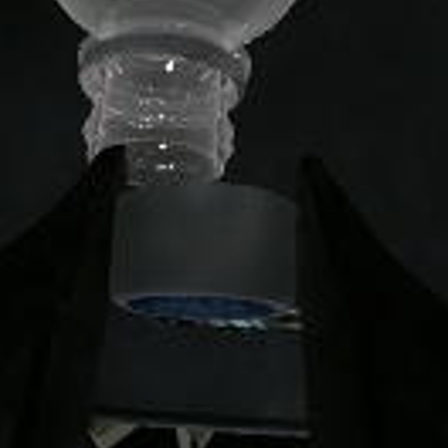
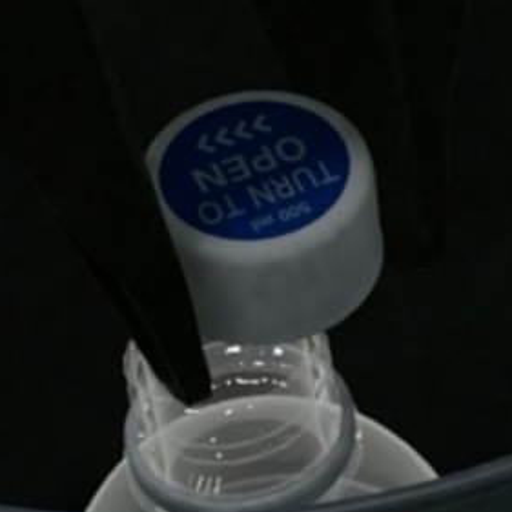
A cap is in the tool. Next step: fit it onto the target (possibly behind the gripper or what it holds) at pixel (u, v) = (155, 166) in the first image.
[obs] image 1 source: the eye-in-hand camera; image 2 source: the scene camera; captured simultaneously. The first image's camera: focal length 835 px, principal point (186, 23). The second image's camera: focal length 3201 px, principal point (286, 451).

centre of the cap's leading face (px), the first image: (205, 207)
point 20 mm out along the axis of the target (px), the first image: (147, 278)
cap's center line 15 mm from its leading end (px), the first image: (202, 298)
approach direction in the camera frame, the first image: [0.05, -0.85, 0.52]
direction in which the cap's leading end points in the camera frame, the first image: [0.05, -0.89, 0.46]
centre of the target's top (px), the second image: (223, 343)
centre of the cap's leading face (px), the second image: (264, 256)
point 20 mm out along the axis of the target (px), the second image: (203, 235)
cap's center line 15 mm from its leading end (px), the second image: (255, 177)
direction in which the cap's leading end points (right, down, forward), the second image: [0.08, 0.62, 0.78]
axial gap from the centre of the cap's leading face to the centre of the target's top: 8.3 mm
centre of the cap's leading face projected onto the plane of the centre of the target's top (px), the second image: (272, 300)
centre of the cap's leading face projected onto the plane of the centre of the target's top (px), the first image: (207, 162)

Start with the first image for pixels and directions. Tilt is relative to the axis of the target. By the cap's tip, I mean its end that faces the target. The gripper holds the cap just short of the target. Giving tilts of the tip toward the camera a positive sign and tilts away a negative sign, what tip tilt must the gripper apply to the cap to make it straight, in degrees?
-3.9°

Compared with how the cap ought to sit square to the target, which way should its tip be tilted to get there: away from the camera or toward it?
Away from the camera

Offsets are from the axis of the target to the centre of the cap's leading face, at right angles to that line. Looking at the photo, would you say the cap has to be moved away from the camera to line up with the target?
Yes

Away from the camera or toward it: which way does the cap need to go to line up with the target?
away

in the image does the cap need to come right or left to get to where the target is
left

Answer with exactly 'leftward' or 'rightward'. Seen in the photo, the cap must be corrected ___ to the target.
leftward

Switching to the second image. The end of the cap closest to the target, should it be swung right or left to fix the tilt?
It should be swung right.
